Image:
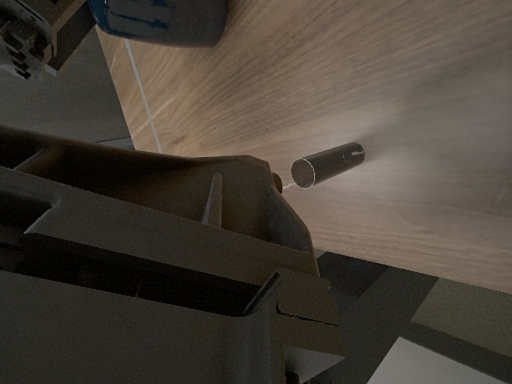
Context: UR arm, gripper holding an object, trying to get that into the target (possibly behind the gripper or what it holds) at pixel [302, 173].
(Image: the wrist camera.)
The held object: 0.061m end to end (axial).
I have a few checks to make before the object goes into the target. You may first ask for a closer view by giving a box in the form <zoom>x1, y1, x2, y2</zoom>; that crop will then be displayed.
<zoom>240, 130, 340, 230</zoom>
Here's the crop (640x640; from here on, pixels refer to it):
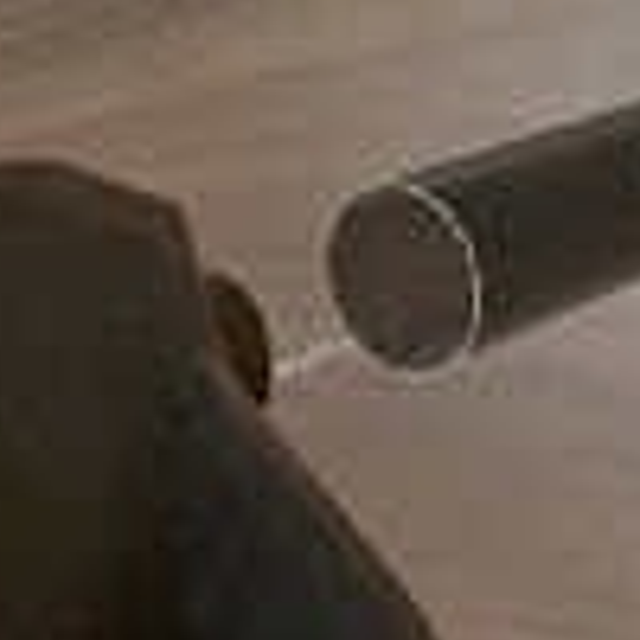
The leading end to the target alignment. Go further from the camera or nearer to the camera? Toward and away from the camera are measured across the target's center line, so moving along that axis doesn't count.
Further
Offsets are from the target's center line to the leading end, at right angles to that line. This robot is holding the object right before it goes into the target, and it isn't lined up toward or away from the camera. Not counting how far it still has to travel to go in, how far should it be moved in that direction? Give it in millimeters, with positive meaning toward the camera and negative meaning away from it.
-1.6 mm
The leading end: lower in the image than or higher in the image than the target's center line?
Lower
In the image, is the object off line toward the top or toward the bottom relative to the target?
Toward the bottom
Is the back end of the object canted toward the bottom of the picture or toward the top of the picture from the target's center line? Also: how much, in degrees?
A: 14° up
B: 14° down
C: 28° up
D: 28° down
A
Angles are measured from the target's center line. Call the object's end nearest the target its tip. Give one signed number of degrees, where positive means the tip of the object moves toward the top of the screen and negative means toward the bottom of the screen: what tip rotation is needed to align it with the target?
14
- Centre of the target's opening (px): (397,281)
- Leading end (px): (210,365)
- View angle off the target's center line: 44°
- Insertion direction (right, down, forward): [0.77, -0.29, 0.57]
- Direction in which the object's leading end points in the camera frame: [0.80, -0.05, 0.59]
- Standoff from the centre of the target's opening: 25.8 mm
